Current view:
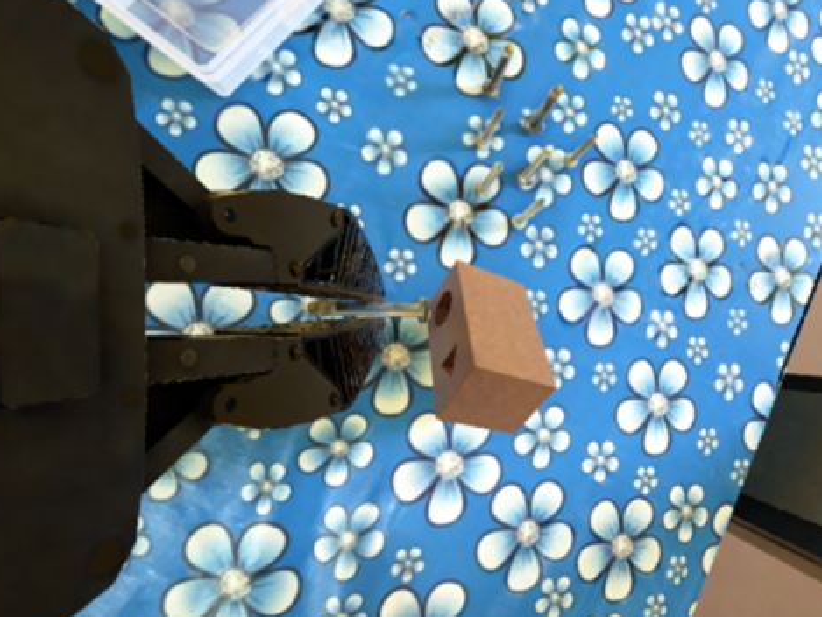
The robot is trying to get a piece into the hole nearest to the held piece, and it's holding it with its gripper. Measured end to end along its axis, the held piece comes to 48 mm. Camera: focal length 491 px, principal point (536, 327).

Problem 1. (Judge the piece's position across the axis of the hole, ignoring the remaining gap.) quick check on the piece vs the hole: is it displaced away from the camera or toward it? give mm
away from the camera, 8.0 mm
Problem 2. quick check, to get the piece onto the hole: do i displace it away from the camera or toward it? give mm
toward the camera, 8.0 mm
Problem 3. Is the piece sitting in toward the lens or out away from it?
out
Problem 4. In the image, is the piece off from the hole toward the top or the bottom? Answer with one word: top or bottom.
bottom
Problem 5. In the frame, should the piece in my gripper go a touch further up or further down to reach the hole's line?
up
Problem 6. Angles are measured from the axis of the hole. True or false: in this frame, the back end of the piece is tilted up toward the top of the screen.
False
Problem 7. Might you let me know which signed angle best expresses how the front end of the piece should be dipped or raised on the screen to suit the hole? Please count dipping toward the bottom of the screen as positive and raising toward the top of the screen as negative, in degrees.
+15°
